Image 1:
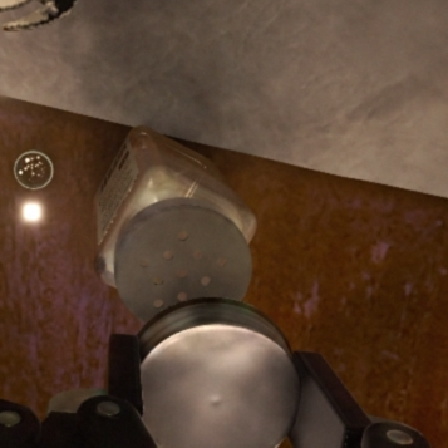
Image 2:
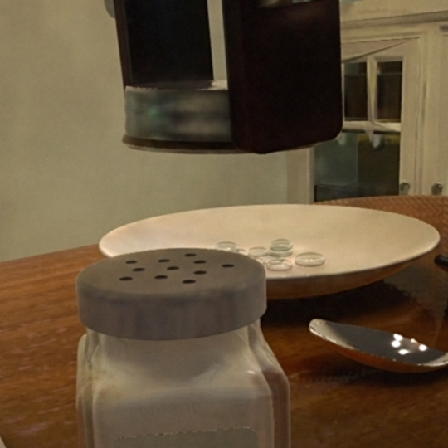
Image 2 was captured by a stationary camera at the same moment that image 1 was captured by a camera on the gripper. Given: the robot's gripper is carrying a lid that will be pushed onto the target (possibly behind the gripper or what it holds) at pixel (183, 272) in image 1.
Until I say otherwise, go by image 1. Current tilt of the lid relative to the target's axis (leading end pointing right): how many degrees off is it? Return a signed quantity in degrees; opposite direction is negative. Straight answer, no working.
2

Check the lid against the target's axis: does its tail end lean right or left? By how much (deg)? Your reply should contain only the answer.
left, 2°

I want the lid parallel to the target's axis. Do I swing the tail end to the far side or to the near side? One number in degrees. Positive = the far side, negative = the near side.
-1

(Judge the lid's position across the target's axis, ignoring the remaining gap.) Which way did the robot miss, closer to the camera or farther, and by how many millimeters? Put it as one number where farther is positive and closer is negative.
+18 mm

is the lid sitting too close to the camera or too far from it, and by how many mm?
too far from the camera, 18 mm
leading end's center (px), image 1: [208, 371]
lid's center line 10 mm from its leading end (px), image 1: [213, 394]
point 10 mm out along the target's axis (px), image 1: [188, 285]
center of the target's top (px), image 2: [169, 268]
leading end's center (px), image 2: [221, 142]
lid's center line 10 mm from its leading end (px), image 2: [221, 95]
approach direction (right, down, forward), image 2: [0.07, 0.97, 0.25]
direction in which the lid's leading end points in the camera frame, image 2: [0.02, 0.97, 0.26]
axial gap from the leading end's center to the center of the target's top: 25 mm
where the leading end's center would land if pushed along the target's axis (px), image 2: [225, 251]
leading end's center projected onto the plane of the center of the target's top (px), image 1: [194, 327]

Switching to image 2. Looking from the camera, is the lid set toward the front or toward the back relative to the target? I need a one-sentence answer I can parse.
It is set toward the back.
